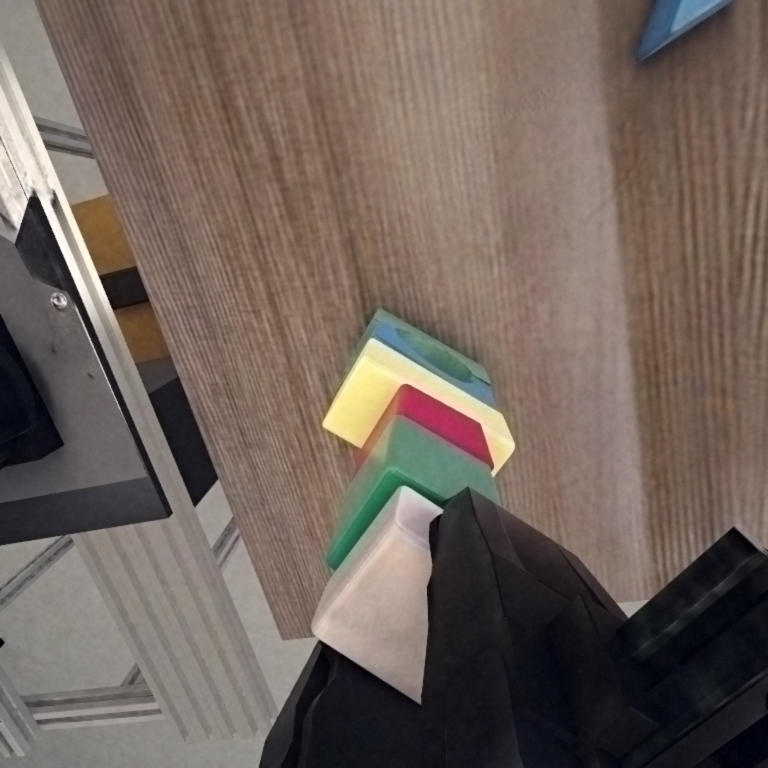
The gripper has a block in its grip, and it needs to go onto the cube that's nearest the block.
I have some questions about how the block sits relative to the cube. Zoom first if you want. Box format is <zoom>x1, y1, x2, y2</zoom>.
<zoom>200, 320, 610, 730</zoom>
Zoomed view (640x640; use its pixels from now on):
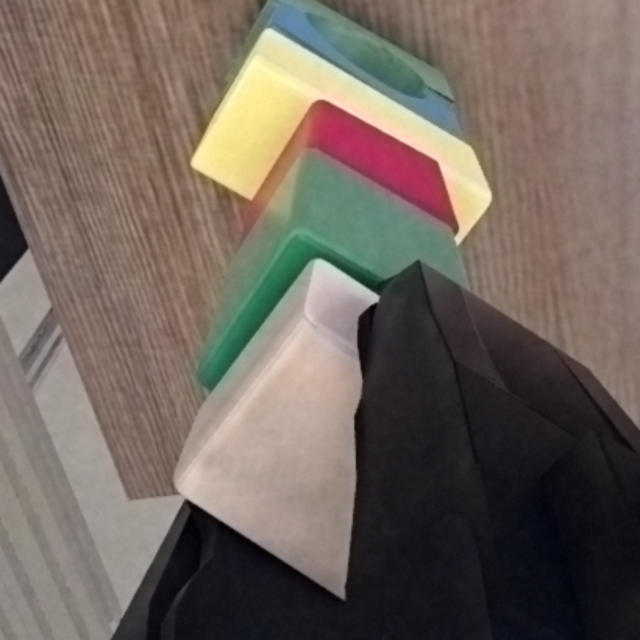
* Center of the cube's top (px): (334, 361)
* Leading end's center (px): (351, 394)
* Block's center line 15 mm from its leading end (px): (342, 481)
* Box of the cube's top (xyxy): [187, 225, 492, 481]
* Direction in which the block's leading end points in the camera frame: [0.15, -0.26, 0.95]
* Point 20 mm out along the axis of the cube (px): (330, 484)
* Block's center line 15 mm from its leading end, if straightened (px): (351, 489)
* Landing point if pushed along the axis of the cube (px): (351, 378)

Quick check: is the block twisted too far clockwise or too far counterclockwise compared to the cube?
clockwise

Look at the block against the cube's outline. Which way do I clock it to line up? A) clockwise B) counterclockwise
B

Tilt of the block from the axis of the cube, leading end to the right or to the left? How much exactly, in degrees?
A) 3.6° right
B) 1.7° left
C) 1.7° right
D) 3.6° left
A

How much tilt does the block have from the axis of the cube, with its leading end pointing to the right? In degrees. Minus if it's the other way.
3.6

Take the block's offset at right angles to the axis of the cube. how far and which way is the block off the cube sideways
2.3 mm right

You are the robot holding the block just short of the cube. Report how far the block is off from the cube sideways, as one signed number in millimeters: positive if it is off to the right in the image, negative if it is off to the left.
+2.3 mm

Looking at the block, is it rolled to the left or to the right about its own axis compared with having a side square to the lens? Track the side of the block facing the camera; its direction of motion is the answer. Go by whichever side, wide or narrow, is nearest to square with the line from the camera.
Right

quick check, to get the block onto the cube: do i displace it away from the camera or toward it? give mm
toward the camera, 2.6 mm

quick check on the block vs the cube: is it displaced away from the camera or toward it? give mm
away from the camera, 2.6 mm

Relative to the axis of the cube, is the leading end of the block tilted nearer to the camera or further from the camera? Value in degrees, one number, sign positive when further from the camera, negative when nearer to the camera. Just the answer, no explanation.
3.6

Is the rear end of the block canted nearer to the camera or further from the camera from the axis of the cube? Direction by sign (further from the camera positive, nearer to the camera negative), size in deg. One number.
-3.6

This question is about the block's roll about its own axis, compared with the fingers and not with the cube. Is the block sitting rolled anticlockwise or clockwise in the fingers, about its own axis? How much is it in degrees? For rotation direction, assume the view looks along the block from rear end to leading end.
Anticlockwise, 1.4°
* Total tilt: 5.0°
